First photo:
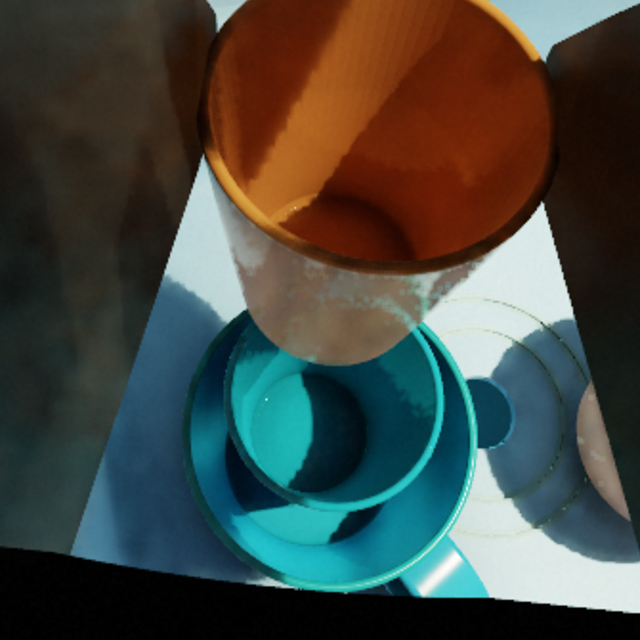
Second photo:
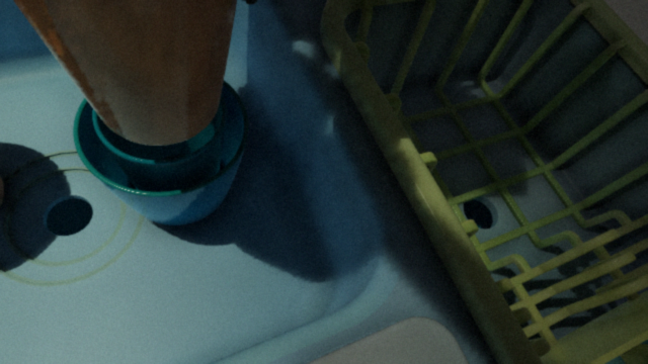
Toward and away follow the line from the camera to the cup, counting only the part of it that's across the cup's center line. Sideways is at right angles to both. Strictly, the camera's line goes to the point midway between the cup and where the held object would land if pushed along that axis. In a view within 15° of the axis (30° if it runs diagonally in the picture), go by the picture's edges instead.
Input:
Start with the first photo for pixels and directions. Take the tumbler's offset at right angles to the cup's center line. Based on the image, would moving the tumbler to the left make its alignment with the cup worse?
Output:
Yes

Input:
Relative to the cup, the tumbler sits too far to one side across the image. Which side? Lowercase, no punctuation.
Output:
left

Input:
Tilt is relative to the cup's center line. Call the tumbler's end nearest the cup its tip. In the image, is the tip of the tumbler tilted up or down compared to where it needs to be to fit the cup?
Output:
down

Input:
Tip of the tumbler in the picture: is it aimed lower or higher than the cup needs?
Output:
lower

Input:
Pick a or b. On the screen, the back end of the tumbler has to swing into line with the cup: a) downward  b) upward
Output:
a

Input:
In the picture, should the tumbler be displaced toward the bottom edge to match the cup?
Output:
Yes

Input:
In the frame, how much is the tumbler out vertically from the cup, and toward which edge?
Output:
14 mm, toward the top edge

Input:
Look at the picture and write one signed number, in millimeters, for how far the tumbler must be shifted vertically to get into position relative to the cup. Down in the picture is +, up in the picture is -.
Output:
+14 mm
